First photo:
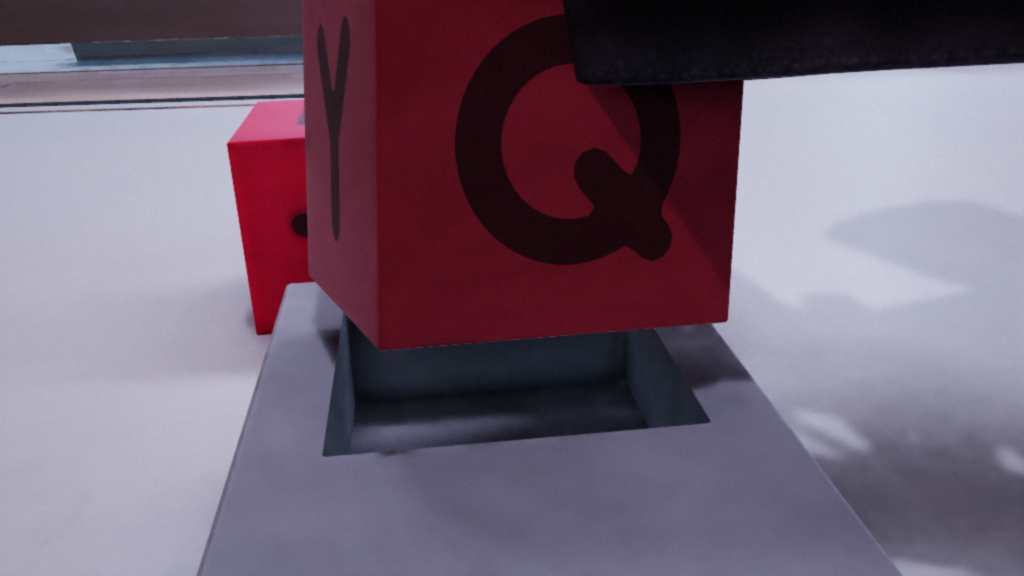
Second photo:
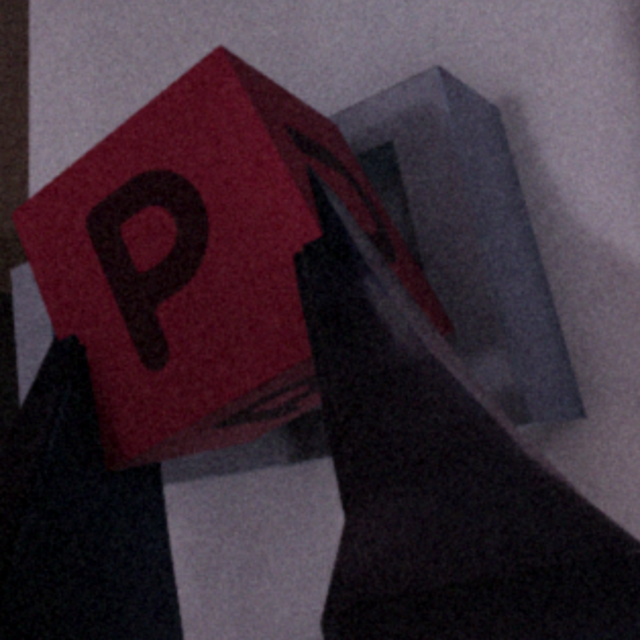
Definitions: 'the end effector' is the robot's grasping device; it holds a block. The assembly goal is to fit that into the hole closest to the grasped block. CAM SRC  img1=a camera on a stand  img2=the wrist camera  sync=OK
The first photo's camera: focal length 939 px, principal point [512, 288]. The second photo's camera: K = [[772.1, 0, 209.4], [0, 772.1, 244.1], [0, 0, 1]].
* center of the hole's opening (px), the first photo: [501, 354]
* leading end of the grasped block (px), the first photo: [498, 297]
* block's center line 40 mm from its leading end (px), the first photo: [503, 25]
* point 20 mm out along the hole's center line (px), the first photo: [495, 232]
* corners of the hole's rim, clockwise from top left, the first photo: [344, 304], [626, 283], [711, 422], [321, 457]
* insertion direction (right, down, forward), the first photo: [0.04, 0.93, 0.37]
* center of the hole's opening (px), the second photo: [314, 288]
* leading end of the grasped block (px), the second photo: [293, 283]
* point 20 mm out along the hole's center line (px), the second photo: [259, 278]
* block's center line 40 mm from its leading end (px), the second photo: [194, 265]
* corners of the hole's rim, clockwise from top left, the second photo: [211, 217], [392, 139], [449, 380], [243, 424]
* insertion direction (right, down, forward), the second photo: [0.65, 0.14, 0.74]
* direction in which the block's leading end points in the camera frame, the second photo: [0.51, 0.12, 0.85]
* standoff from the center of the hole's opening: 9.3 mm
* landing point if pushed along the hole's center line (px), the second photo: [317, 287]
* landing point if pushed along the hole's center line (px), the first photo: [501, 352]
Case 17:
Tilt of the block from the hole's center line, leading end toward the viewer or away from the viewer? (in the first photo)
toward
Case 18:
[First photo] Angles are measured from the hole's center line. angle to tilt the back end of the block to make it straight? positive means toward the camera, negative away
+10°
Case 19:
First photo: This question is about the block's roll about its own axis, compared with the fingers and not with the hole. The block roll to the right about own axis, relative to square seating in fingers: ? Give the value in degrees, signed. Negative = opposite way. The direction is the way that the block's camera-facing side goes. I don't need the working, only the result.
+8
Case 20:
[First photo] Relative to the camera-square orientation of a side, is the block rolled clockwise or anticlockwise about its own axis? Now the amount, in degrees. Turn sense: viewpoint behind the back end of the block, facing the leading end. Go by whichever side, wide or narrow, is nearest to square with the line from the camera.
anticlockwise, 21°
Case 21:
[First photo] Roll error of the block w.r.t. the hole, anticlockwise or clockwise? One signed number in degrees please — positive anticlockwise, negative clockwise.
+15
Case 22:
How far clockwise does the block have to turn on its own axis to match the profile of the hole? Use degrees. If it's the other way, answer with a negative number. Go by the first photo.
+15
